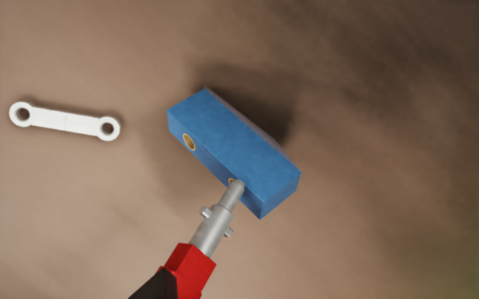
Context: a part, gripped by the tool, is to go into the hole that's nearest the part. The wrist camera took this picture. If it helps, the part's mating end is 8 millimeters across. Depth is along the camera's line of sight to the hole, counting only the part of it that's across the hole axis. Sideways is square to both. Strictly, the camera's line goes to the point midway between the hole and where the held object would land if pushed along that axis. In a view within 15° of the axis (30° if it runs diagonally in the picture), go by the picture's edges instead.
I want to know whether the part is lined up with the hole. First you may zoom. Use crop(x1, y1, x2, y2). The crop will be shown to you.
crop(190, 140, 290, 240)
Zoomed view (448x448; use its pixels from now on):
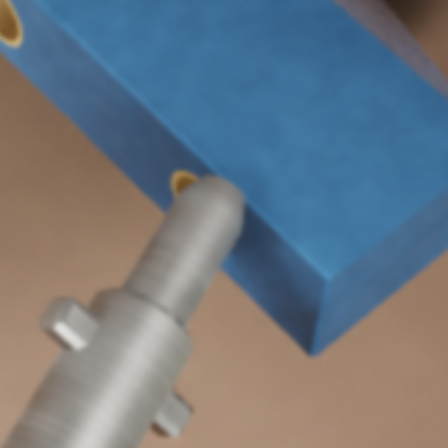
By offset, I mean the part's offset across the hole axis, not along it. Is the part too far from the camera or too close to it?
Too close to the camera, by 10.8 mm.
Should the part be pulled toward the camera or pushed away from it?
pushed
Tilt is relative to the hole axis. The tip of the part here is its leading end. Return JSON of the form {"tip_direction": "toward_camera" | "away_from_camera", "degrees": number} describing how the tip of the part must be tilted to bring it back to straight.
{"tip_direction": "toward_camera", "degrees": 3}
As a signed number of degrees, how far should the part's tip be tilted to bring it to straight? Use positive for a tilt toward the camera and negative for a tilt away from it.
+3°
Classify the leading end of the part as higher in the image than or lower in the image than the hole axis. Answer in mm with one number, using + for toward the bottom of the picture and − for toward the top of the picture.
-0.6
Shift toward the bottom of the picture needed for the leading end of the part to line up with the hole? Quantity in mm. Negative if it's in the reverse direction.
0.6
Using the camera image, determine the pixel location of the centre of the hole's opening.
(202, 210)
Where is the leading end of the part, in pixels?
(223, 189)
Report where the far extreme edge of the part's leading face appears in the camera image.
(213, 197)
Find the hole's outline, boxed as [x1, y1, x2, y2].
[175, 175, 230, 245]
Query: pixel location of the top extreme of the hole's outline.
(178, 177)
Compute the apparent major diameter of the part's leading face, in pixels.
59 px
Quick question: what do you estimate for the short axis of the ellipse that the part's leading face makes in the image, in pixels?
25 px
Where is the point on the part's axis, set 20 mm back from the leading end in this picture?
(135, 337)
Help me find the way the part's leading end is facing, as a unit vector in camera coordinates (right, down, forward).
[0.46, -0.74, 0.49]
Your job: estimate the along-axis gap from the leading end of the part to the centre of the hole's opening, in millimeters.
1.1 mm
